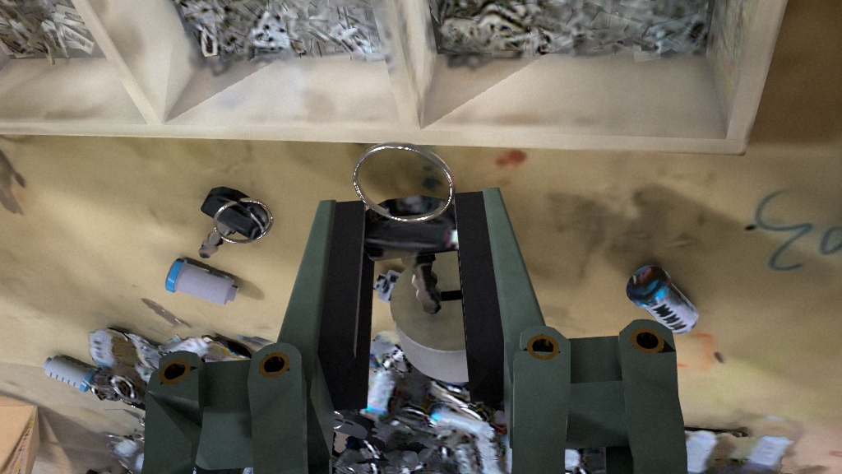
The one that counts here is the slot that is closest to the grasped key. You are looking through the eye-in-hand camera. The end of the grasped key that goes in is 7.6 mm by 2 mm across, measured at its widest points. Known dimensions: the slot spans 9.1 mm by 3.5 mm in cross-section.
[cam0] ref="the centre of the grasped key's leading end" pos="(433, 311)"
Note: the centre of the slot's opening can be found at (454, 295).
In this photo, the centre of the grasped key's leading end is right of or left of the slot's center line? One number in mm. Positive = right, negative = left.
-8
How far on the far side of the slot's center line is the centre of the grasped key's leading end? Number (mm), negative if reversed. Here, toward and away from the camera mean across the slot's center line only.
-5
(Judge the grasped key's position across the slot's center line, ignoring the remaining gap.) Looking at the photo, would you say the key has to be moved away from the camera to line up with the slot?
Yes
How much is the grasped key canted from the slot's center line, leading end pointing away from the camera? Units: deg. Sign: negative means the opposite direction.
6
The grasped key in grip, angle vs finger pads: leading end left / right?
right
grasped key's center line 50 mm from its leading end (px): (407, 216)
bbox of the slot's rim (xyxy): [440, 289, 468, 300]
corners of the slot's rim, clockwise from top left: (440, 292), (467, 289), (468, 298), (440, 300)
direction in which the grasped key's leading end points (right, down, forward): [0.15, 0.58, 0.80]
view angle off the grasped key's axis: 30°
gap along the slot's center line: 1 mm
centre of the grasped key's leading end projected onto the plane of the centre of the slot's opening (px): (433, 313)
